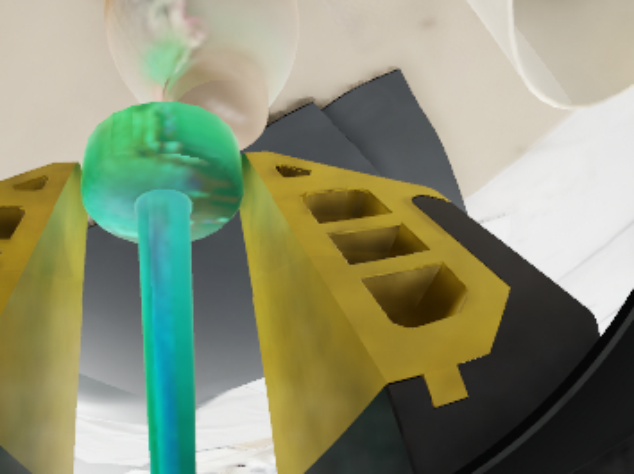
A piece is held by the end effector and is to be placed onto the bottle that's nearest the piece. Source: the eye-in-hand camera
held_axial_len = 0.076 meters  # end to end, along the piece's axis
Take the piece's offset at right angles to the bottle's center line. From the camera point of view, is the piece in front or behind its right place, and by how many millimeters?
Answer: In front, 7.8 mm

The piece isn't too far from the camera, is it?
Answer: No, it isn't.

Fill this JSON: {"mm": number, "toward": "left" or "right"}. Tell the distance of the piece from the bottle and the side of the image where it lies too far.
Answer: {"mm": 13.6, "toward": "left"}

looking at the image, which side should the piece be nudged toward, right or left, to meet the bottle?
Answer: right

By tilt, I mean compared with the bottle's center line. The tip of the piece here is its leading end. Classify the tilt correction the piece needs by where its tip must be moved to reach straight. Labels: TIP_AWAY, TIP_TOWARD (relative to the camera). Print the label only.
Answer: TIP_AWAY

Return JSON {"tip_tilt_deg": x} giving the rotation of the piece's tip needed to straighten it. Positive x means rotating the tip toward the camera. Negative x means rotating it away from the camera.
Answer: {"tip_tilt_deg": -4}

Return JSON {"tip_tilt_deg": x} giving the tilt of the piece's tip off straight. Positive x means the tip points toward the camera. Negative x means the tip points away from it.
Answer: {"tip_tilt_deg": 4}
